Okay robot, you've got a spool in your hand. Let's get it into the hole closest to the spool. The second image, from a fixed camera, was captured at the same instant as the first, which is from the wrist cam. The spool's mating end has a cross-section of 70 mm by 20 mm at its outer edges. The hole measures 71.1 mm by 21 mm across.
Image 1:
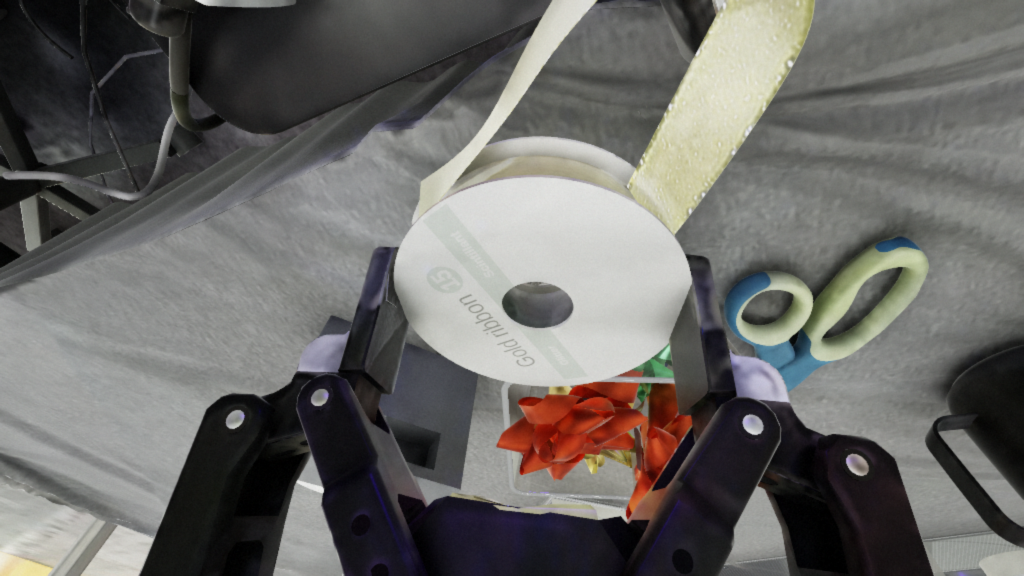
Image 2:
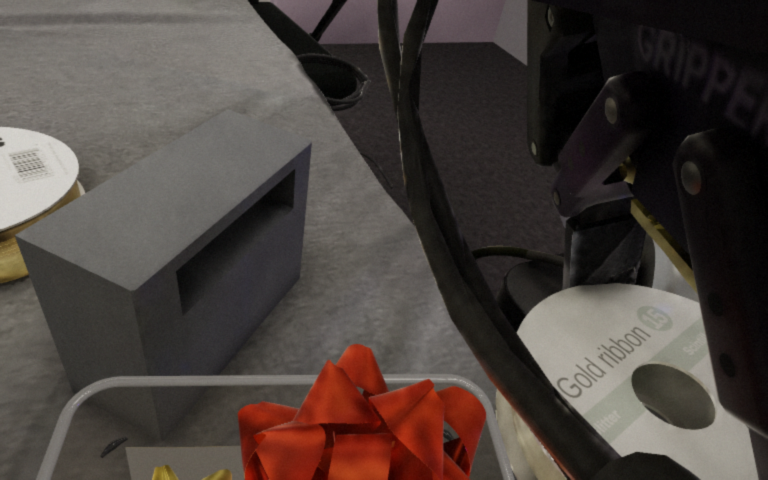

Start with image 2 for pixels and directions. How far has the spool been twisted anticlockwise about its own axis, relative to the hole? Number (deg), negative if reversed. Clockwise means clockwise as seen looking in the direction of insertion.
0

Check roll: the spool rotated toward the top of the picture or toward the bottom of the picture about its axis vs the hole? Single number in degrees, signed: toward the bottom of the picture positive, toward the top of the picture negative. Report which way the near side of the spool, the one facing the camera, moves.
0

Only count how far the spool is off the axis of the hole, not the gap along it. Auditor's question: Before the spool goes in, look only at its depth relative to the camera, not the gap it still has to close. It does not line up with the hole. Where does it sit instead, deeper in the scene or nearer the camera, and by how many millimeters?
Nearer the camera, 25.1 mm

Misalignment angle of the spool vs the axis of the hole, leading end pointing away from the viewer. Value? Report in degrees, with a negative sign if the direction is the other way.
-3

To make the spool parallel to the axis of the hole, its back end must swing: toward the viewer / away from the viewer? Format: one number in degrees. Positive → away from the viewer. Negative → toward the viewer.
-3

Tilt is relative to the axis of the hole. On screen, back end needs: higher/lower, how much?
Lower, 11°

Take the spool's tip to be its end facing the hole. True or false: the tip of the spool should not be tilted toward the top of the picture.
False
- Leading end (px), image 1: (500, 357)
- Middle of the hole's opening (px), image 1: (375, 431)
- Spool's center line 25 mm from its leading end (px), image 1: (521, 315)
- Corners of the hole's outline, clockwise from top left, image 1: (315, 392), (441, 433), (434, 470), (296, 428)
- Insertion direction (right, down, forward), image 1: [-0.47, 0.66, 0.58]
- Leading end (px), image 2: (503, 380)
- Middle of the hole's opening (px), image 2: (244, 234)
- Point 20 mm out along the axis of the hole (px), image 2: (292, 255)
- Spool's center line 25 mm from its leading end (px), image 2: (595, 401)
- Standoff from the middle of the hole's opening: 100.0 mm
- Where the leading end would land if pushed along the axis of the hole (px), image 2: (200, 247)
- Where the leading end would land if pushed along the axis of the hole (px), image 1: (413, 466)

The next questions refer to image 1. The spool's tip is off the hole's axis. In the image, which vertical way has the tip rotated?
Up

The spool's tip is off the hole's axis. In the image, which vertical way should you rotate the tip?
Down
